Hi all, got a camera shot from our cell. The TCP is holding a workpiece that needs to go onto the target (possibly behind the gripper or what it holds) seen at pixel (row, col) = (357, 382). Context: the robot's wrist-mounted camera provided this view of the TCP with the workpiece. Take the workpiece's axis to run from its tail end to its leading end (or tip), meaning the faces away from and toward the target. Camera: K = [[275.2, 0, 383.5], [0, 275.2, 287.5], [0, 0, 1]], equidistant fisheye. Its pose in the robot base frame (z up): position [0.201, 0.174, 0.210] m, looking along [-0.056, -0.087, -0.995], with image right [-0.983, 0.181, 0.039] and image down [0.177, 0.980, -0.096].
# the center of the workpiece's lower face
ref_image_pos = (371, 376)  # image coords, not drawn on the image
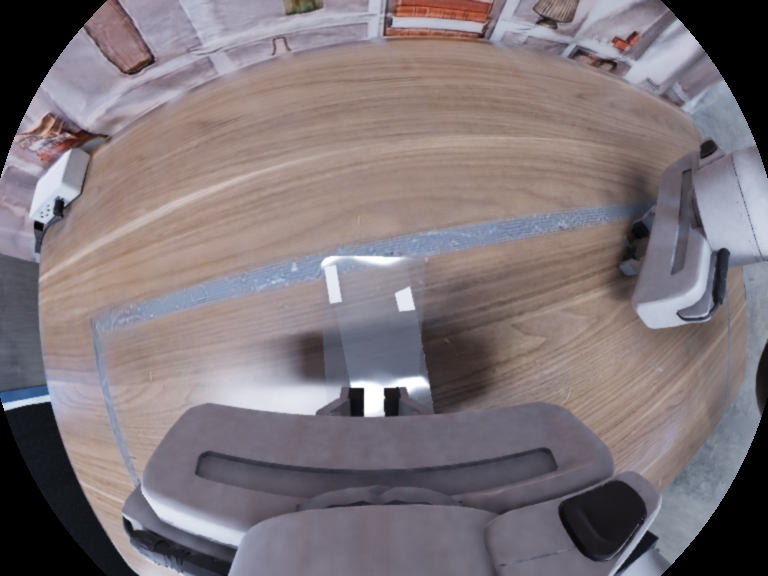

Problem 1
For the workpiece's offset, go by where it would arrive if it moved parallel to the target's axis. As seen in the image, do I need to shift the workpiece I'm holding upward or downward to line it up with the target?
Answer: upward

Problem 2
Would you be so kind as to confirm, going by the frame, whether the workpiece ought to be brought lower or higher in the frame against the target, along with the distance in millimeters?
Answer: Higher, 7.3 mm

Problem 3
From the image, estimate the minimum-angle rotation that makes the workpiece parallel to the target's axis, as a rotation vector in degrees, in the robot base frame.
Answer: [16, -3, 0]

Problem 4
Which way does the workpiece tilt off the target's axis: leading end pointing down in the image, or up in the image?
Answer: up

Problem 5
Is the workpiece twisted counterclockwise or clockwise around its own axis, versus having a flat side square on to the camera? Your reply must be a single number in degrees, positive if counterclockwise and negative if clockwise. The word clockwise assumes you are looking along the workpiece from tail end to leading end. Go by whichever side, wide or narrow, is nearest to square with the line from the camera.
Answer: -1

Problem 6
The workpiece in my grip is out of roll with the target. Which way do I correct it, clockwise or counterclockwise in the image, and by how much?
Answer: Counterclockwise, by 11°.

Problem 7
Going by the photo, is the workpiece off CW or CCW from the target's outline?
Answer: It's off 11° CW.

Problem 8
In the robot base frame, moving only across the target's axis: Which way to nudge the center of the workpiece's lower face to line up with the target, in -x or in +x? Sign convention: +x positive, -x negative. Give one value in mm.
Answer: -9.2

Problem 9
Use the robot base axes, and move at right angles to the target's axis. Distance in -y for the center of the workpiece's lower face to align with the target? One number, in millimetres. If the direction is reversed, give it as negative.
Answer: 5.7

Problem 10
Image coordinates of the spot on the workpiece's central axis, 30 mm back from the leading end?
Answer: (372, 402)

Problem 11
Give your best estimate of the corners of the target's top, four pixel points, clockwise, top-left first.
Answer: (324, 266), (405, 252), (438, 437), (360, 452)

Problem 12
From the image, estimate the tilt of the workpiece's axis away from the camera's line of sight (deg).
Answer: 29°

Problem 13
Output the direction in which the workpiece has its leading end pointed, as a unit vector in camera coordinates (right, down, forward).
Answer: [-0.04, -0.18, 0.98]

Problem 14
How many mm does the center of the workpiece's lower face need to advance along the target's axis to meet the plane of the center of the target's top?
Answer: Unclear when looking along the axis: about 30 to 52 mm. A side view would help.

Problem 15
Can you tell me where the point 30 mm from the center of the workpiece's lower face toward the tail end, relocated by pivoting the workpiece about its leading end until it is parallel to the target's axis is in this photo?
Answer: (371, 389)

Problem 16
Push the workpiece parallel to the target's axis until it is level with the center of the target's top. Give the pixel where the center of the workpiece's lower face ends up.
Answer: (372, 367)
